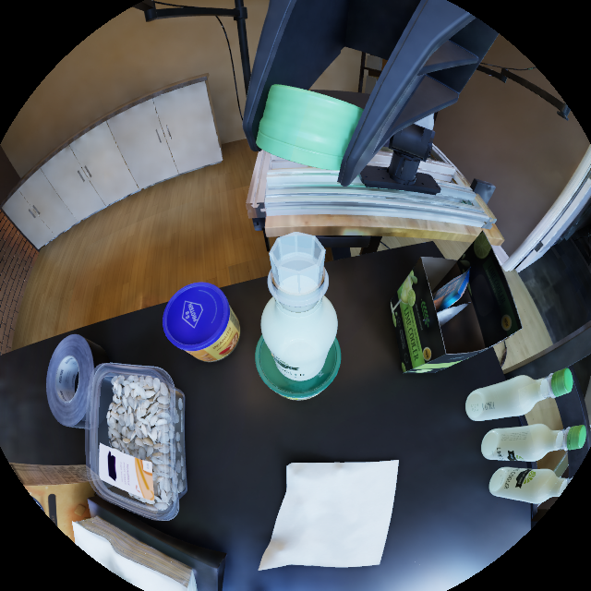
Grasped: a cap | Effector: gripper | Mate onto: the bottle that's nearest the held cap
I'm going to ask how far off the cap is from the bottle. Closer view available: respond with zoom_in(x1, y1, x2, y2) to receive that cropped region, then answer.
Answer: zoom_in(150, 70, 410, 330)
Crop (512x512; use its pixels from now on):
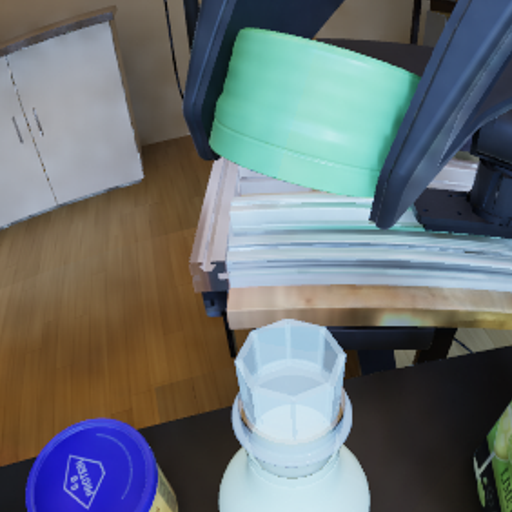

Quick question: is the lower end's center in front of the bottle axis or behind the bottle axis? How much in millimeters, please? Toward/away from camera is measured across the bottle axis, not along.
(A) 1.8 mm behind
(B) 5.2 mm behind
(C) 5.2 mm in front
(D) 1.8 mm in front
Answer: B

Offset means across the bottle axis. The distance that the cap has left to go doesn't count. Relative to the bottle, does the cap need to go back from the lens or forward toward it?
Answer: Forward toward the lens, 5.2 mm.

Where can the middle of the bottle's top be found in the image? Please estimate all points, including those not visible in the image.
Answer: (290, 357)

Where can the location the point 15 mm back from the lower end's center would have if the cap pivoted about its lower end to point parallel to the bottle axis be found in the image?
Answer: (301, 57)

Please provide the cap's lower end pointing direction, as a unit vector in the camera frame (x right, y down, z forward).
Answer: [-0.26, 0.61, 0.75]

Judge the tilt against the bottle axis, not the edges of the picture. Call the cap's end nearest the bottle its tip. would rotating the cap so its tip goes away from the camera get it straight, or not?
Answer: yes

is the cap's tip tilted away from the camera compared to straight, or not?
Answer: no

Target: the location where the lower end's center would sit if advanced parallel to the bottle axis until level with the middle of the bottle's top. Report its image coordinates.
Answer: (302, 337)
